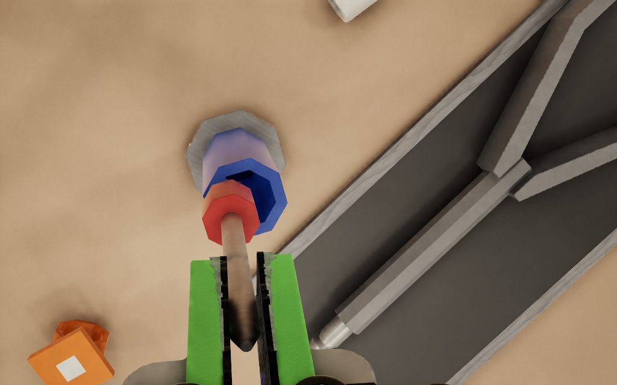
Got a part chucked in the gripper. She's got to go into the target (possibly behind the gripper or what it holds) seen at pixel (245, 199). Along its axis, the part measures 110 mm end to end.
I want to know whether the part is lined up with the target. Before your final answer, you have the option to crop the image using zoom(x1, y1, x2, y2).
zoom(160, 120, 330, 290)
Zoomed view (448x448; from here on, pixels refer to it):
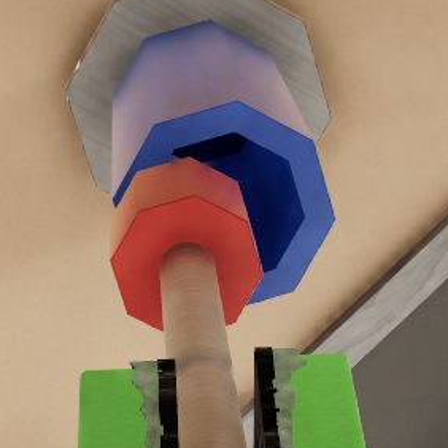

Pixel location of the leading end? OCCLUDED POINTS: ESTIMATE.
(182, 224)

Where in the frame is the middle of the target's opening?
(225, 210)

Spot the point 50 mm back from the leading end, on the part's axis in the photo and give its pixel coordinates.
(196, 344)

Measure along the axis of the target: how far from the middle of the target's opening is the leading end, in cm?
Hard to tell from nearly end-on: about 0.00 to 1.60 cm. A side view would help.

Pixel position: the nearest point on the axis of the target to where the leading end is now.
(229, 229)

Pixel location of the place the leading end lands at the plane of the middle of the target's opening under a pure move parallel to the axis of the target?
(179, 205)

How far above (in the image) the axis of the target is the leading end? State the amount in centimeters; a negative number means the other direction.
+0.10

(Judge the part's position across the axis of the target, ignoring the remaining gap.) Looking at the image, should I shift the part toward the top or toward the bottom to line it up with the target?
Shift it toward the bottom of the image.

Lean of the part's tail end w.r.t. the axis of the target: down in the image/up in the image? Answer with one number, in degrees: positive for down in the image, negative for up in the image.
+0.5

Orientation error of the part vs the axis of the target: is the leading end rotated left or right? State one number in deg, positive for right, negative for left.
+0.3

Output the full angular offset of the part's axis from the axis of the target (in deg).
0.5°
